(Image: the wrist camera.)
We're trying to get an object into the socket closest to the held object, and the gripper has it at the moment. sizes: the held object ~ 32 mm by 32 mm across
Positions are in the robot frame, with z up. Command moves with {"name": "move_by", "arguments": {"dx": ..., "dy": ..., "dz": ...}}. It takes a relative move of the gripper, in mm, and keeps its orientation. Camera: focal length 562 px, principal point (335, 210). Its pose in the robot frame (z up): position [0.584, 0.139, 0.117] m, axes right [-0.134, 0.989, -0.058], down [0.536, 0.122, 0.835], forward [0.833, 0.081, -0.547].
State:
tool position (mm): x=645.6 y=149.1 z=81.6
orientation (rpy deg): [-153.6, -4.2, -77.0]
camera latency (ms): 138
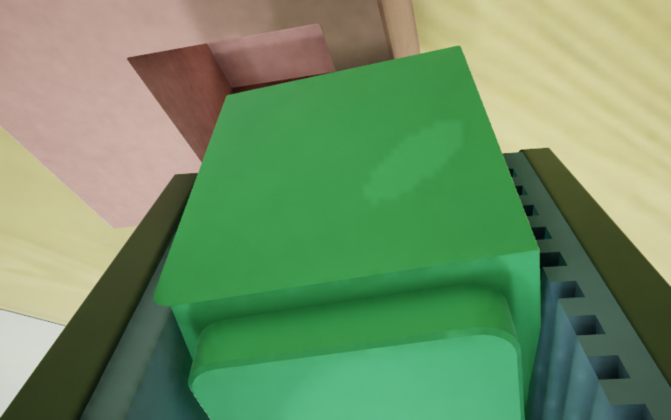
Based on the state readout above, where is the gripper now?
x=645.6 y=149.1 z=81.6
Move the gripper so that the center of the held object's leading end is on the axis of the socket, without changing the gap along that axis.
{"name": "move_by", "arguments": {"dx": 10.2, "dy": -18.2, "dz": 0.0}}
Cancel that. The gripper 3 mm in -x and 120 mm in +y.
{"name": "move_by", "arguments": {"dx": -3.0, "dy": 120.0, "dz": 0.0}}
